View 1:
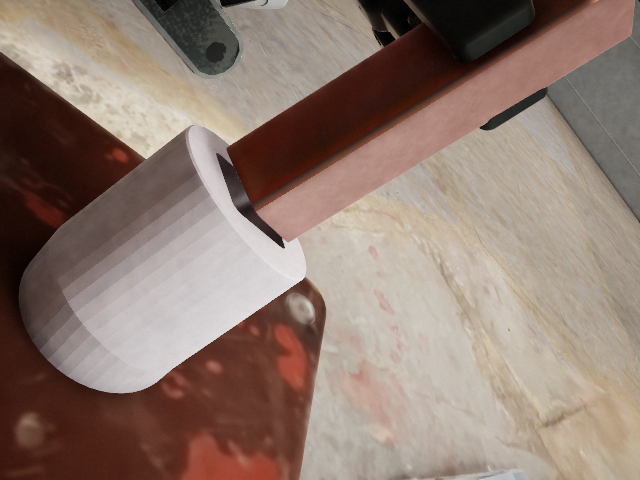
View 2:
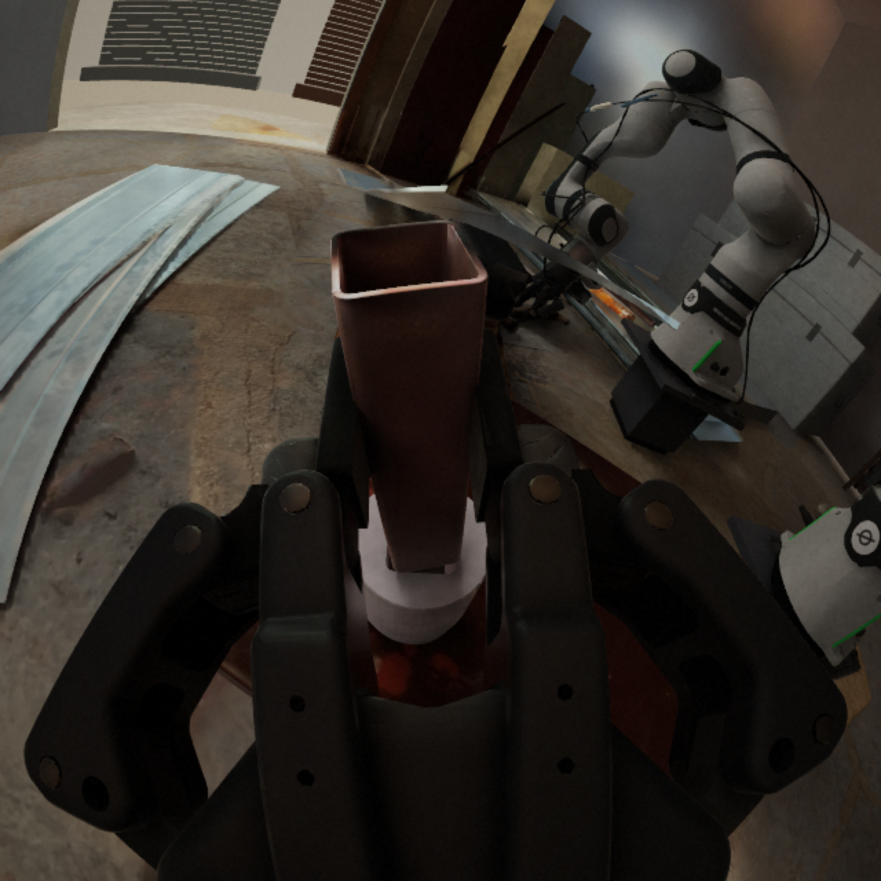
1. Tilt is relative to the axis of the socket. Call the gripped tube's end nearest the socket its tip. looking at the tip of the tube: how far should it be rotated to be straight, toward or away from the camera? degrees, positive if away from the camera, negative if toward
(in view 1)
+4.0°

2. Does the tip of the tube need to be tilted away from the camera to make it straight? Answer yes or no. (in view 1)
yes

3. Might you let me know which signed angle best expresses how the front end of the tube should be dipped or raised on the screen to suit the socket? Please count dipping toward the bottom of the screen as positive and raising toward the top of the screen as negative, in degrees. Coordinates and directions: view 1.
+4.3°

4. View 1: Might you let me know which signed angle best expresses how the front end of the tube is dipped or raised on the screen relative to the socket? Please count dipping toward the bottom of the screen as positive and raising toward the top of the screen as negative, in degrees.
-4.3°

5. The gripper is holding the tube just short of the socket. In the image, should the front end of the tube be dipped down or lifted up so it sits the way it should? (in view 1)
down
